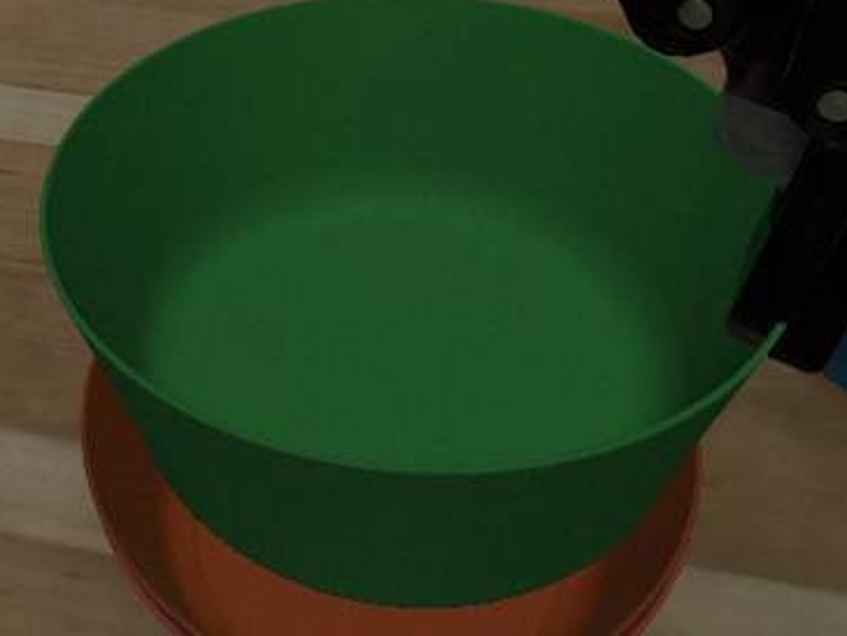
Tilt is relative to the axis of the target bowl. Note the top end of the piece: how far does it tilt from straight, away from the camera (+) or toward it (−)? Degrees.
6°

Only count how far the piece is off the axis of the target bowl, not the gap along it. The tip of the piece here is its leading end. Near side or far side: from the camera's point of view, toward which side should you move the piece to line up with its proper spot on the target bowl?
Far side

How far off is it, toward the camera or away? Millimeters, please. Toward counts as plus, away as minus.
+6.9 mm

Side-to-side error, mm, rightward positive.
3.3 mm

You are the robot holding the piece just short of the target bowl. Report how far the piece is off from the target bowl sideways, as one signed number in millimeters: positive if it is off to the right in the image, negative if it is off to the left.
+3.3 mm
